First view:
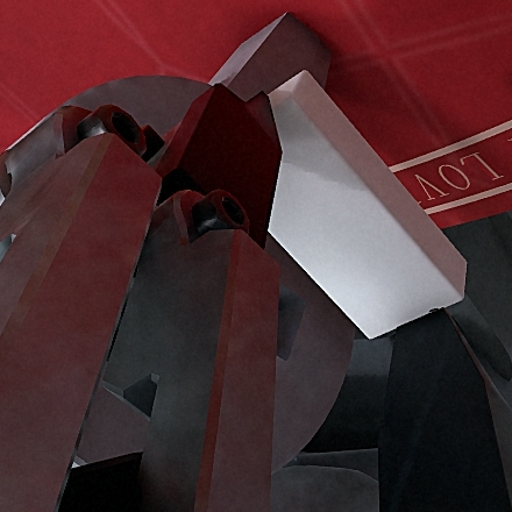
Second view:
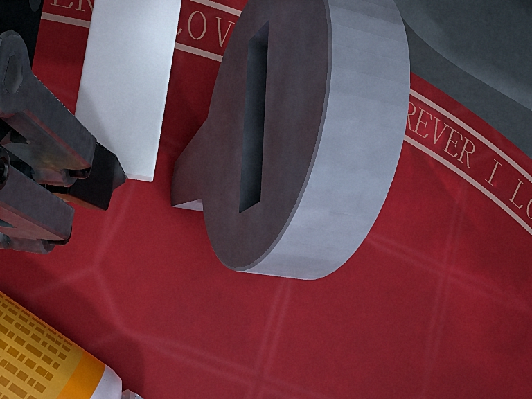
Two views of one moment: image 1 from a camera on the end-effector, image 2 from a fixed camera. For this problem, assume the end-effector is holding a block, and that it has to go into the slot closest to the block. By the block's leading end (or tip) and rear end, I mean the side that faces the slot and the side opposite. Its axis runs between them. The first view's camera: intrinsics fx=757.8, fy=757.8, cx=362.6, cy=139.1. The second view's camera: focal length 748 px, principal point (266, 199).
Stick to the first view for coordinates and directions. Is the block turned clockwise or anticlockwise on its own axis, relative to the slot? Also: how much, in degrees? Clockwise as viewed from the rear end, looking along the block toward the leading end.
Clockwise, 11°
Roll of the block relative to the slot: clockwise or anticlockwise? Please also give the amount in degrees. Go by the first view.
Clockwise, 11°
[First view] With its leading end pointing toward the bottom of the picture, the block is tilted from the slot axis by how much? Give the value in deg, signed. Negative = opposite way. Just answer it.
6
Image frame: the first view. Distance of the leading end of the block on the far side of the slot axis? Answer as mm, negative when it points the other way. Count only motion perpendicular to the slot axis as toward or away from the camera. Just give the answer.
4.2
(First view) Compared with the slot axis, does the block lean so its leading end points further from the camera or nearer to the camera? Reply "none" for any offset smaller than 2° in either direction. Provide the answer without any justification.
Nearer
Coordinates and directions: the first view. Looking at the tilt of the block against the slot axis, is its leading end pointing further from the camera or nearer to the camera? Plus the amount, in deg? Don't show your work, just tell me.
Nearer, 13°
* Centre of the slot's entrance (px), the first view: (205, 268)
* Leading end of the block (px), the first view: (295, 236)
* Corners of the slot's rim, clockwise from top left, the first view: (115, 166), (307, 302), (287, 362), (79, 226)
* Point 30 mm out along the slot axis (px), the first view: (295, 232)
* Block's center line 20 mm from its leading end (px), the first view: (376, 192)
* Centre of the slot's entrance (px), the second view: (254, 116)
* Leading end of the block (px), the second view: (167, 90)
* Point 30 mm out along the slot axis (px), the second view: (151, 94)
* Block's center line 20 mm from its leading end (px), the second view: (93, 77)
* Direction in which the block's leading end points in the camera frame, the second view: [0.98, 0.16, 0.14]
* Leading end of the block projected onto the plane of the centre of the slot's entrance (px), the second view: (250, 108)
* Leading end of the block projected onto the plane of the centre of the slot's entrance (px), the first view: (221, 265)
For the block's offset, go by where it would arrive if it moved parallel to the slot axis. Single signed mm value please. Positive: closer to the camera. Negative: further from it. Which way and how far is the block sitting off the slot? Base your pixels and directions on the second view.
-3.9
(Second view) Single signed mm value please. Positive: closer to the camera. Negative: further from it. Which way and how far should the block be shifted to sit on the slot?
3.9
